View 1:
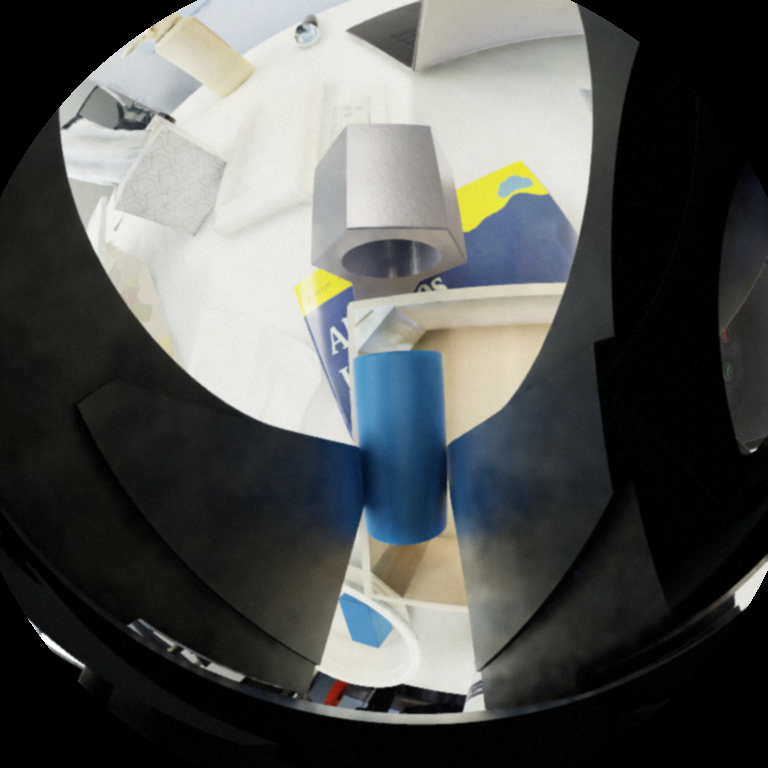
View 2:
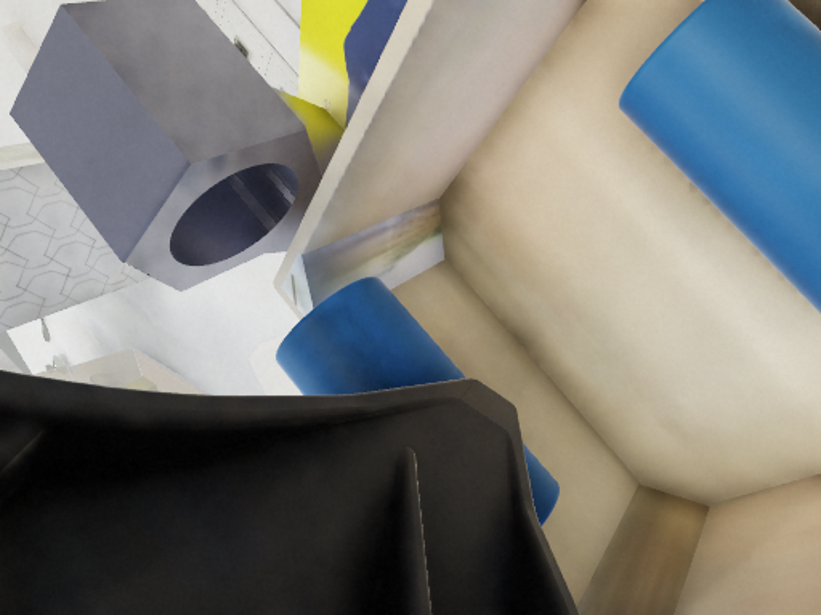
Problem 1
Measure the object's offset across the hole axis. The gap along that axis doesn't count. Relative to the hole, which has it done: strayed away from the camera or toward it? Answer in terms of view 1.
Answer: away
